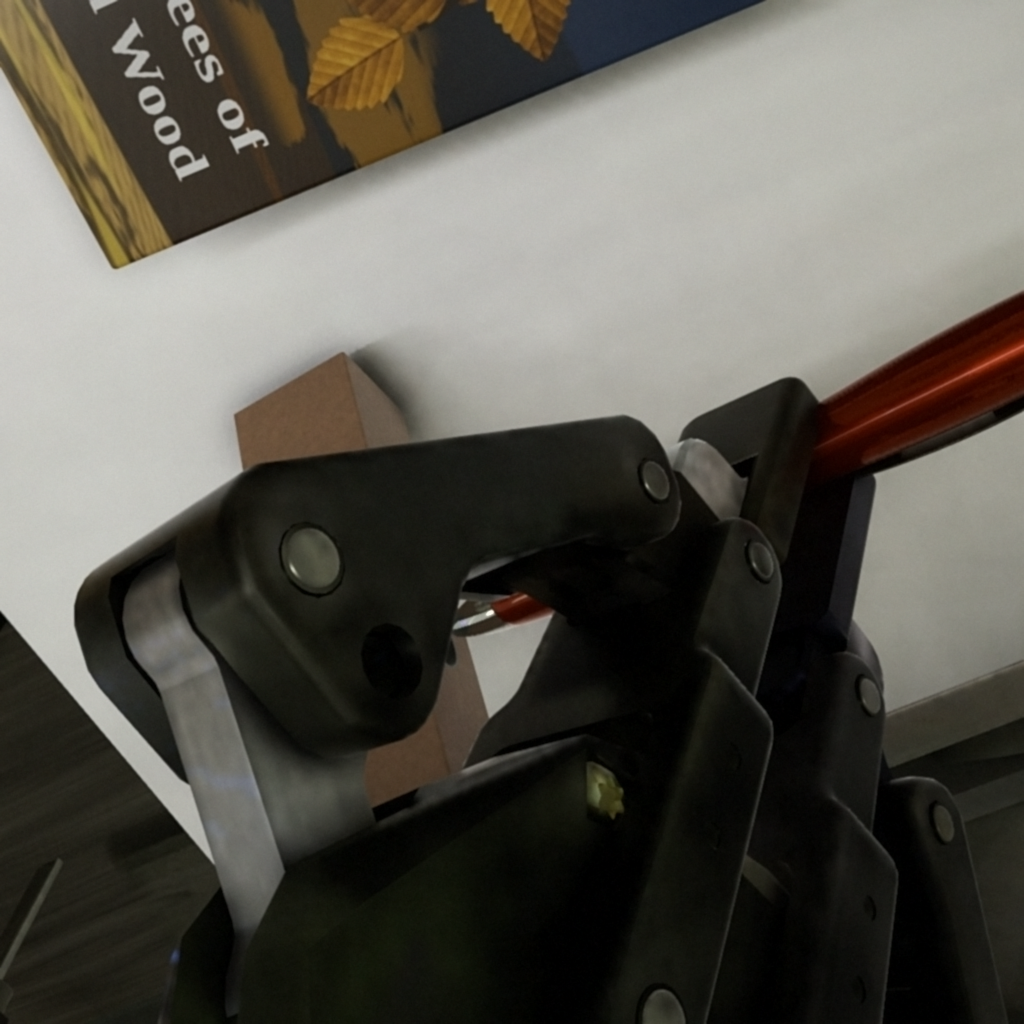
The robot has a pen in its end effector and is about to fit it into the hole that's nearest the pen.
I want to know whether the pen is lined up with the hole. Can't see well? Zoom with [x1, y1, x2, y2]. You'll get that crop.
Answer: [410, 590, 560, 740]
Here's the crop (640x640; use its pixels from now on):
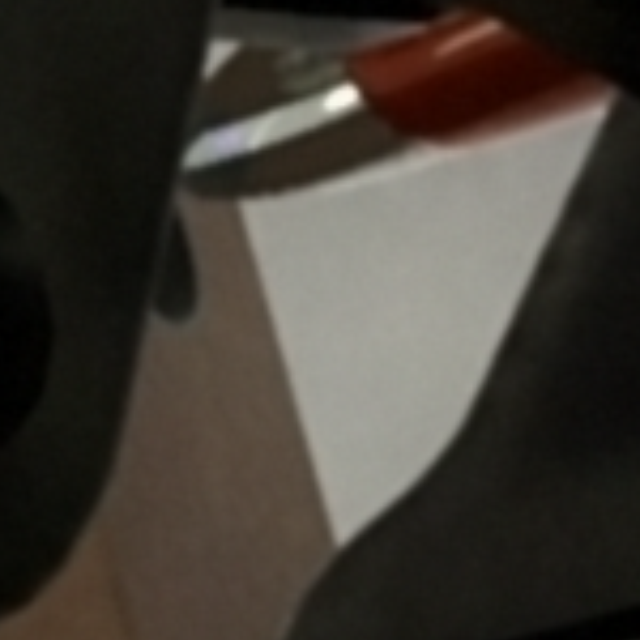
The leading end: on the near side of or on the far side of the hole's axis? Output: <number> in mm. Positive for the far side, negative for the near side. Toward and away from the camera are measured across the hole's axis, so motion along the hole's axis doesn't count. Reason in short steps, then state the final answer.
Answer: Leading end at (191, 161), hole at (126, 196)
Gap along the axis ≈ 3.7 mm
Pushed straight in, it lands at (121, 196)
Its miss has a component of 4.1 px to the near side
Scale that way ≈ 6.97 px/mm
Offset = 4.1 / 6.97 = 0.6 mm
So: -0.6
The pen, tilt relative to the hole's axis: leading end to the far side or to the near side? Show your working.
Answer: If it were straight, the pen would be seen about 72° from end-on
It's seen about 47° from end-on
Its tail end leans 72 - 47 = 25° to the near side, so its leading end points to the far side
So: far side
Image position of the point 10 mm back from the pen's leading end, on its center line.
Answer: (338, 86)
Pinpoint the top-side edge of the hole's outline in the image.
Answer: (64, 71)
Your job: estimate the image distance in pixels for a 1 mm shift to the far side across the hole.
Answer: 7.0
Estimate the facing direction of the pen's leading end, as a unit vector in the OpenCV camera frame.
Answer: [-0.68, 0.40, 0.61]
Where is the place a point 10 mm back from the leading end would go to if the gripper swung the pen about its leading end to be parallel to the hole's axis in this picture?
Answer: (380, 65)
